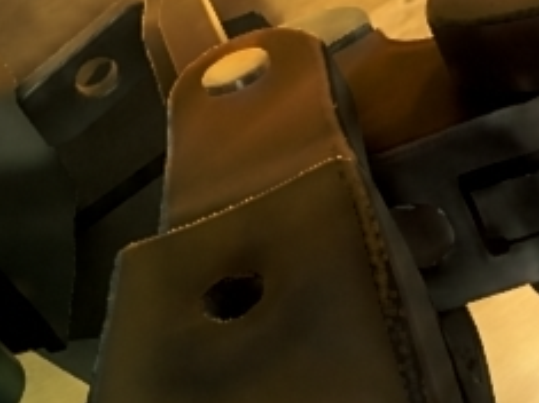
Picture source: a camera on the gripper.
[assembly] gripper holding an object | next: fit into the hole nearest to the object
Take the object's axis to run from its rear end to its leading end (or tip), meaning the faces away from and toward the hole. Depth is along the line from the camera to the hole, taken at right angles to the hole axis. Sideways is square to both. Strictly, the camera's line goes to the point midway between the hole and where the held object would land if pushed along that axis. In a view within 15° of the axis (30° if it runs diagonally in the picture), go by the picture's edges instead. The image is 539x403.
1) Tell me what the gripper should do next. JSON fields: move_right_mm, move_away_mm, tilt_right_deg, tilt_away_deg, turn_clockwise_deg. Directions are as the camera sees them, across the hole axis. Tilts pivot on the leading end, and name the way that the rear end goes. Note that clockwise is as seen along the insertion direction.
{"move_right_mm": -3.9, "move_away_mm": -3.8, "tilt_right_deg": 0, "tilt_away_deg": -1, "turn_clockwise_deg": 5}
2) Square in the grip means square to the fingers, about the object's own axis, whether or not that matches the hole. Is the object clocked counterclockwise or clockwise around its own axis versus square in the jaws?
counterclockwise
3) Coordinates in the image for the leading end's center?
(117, 95)
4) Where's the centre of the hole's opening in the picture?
(150, 171)
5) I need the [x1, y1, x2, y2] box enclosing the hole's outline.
[74, 107, 230, 233]
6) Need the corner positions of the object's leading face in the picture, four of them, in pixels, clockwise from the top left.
(50, 143), (177, 35), (186, 45), (55, 155)
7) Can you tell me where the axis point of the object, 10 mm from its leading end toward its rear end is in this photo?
(69, 47)
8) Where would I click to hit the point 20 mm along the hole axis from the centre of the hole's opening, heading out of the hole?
(57, 82)
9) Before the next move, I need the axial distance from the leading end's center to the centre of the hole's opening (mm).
9.8 mm
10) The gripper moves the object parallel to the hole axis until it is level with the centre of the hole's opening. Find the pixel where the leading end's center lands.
(158, 137)
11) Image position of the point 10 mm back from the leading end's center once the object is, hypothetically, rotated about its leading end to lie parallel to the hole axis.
(70, 48)
